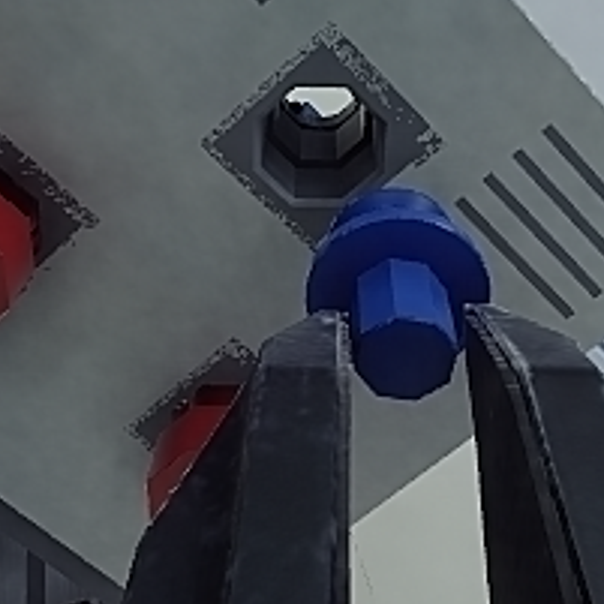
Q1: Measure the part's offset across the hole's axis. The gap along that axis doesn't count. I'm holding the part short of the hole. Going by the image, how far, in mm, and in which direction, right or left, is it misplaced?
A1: 9.4 mm, right
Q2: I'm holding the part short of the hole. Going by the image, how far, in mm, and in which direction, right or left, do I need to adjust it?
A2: 9.4 mm, left
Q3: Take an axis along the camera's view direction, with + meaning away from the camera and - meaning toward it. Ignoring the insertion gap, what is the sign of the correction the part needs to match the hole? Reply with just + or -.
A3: -
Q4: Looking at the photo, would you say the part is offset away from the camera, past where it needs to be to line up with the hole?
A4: Yes
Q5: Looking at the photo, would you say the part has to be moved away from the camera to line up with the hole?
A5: No
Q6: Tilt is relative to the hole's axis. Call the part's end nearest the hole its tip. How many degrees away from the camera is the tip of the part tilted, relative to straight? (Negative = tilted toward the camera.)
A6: -2°
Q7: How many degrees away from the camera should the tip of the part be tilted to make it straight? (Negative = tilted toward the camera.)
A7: 2°
